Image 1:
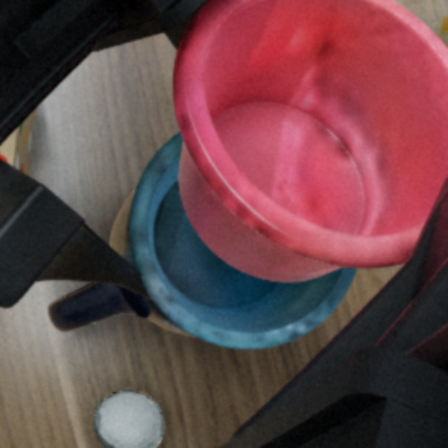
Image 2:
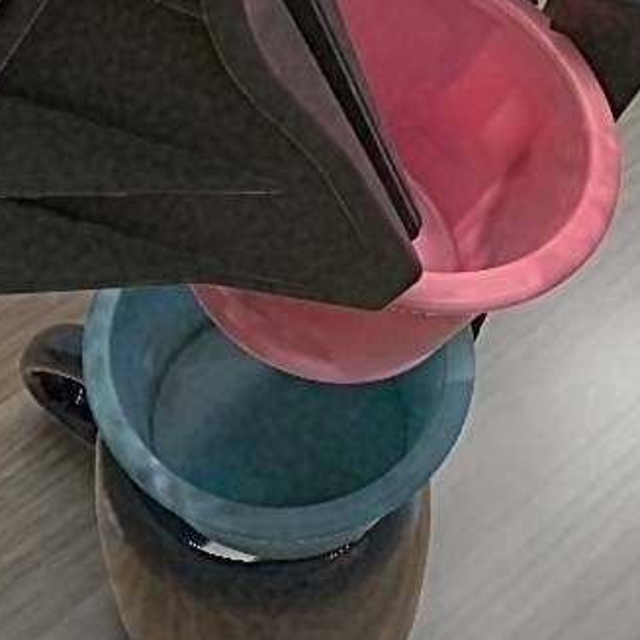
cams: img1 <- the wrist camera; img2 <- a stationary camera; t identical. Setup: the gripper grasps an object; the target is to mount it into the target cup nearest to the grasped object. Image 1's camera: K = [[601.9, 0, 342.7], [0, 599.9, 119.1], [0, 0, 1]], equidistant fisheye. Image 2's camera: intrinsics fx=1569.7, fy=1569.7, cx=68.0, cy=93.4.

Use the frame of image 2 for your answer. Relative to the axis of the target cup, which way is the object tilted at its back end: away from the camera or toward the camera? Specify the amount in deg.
Away, 5 degrees

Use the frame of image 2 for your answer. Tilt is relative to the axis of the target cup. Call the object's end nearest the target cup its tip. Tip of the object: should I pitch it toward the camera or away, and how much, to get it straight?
Away, 5°

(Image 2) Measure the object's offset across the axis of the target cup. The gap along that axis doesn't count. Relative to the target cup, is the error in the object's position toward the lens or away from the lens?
Away from the lens

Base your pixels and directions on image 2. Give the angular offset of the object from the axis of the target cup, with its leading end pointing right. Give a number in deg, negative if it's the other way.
-16

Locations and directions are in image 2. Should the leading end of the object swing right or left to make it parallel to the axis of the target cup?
Right

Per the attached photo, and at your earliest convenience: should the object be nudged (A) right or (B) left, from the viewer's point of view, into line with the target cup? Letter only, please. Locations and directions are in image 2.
B

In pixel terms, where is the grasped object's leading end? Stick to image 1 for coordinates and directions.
(276, 187)

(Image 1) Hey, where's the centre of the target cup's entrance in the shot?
(251, 229)

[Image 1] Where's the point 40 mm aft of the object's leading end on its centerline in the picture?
(336, 111)

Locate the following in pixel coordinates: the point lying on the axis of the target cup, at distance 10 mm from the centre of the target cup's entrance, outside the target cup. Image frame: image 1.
(259, 227)

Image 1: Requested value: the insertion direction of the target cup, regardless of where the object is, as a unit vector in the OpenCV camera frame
[-0.38, 0.23, 0.90]

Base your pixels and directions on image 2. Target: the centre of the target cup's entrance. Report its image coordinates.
(275, 343)

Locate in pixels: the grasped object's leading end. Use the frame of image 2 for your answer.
(319, 250)

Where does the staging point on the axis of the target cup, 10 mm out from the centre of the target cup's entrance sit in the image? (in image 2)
(274, 323)

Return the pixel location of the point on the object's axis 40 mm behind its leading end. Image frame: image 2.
(393, 125)

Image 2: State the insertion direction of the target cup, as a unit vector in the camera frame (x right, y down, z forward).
[0.12, 0.53, 0.84]

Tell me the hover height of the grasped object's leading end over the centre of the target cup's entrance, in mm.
30.9 mm

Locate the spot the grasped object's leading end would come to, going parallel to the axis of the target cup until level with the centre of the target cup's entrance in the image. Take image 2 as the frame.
(316, 320)

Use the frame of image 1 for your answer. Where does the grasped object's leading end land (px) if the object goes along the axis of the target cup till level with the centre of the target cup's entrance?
(248, 199)

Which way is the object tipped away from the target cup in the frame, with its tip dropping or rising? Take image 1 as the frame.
dropping

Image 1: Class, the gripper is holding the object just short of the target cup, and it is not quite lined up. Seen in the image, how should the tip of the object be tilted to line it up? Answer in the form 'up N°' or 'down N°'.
up 17°

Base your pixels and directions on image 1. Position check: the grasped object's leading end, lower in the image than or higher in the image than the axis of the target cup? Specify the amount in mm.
Higher, 9.4 mm

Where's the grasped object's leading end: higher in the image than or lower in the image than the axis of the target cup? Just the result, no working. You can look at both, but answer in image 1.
Higher
